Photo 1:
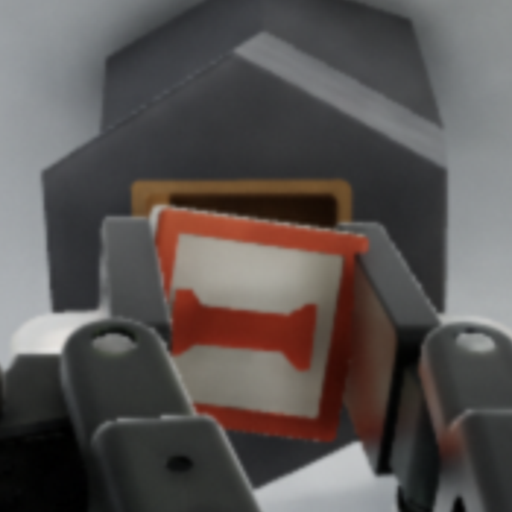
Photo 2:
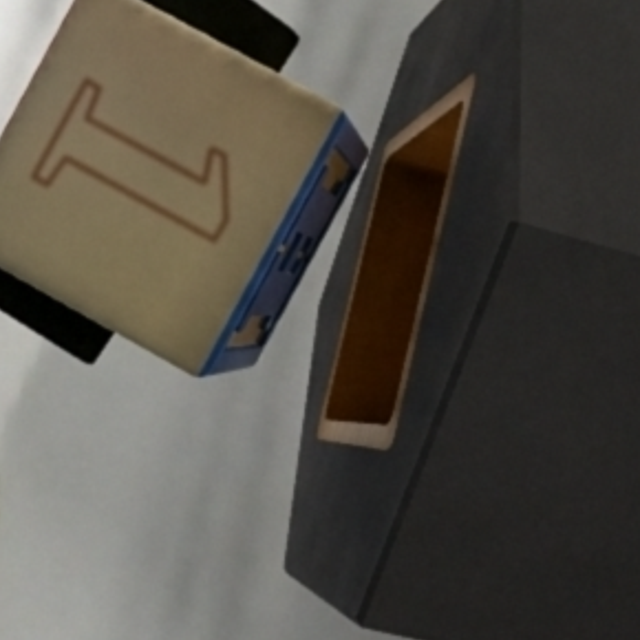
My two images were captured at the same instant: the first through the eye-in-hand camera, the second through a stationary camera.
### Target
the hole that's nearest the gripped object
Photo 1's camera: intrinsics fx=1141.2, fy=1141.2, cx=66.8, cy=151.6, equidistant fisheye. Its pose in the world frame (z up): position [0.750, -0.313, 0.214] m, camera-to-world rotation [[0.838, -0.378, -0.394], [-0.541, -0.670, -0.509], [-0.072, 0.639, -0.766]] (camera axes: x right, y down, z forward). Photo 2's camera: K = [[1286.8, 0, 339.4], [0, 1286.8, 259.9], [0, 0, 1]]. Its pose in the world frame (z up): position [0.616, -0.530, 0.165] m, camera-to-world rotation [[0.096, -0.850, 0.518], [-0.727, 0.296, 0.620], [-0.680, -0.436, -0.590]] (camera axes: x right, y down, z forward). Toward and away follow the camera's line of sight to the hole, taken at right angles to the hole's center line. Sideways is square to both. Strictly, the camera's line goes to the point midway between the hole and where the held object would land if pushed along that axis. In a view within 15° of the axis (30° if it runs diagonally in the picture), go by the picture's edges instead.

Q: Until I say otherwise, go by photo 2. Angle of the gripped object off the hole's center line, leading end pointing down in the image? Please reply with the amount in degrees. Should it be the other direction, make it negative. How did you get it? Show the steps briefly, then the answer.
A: Leading end at (295, 253)
30 mm back along its center line: (63, 127)
If it were straight, that would be at (23, 180)
The difference has a component of 63.0 px up in the image
At about 9.2 px/mm, that's 63.0 / 9.2 = 6.8 mm
Its tail end leans asin(6.8 / 30) = 13° that way, so its leading end points down in the image
Final answer: 13
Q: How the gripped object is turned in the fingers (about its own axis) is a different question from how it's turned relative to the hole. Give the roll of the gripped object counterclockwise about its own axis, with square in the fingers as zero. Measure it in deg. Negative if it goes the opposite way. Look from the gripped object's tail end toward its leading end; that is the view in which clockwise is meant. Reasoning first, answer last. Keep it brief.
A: Across its leading end, its midline runs from (229, 377) to (362, 130)
Square in the fingers, that would run from (226, 376) to (363, 134)
So it's rolled about 7° clockwise
Final answer: -7
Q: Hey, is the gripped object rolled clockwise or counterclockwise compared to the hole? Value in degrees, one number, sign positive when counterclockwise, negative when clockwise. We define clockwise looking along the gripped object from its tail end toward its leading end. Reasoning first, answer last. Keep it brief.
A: Across its leading end, its midline runs from (229, 377) to (362, 130)
Matched to the hole, that would run from (225, 376) to (363, 136)
So it's rolled about 10° clockwise
Final answer: -10
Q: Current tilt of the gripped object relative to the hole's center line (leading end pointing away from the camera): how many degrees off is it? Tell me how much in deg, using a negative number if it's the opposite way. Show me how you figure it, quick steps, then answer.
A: If it were straight, the gripped object would be seen about 82° from end-on
It's seen about 99° from end-on
Its tail end leans 99 - 82 = 17° away from the camera, so its leading end points toward the camera
Final answer: -17
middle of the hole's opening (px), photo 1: (241, 287)
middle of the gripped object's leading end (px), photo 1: (228, 306)
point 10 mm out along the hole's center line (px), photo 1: (232, 305)
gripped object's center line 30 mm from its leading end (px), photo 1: (249, 323)
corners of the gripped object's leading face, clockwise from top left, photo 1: (150, 203), (331, 229), (304, 406), (123, 382)
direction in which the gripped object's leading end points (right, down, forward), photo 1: [0.04, 0.06, 1.00]
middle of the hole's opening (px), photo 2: (387, 274)
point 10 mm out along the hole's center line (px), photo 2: (301, 250)
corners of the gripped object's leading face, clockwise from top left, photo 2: (349, 106), (373, 149), (252, 372), (200, 382)
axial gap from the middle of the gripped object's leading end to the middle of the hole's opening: 10.5 mm
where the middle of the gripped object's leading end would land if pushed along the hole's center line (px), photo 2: (386, 278)
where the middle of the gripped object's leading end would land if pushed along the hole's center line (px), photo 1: (238, 287)
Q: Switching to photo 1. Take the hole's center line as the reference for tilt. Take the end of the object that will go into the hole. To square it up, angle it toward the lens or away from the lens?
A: Toward the lens
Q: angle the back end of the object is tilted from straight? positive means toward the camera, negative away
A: +20°
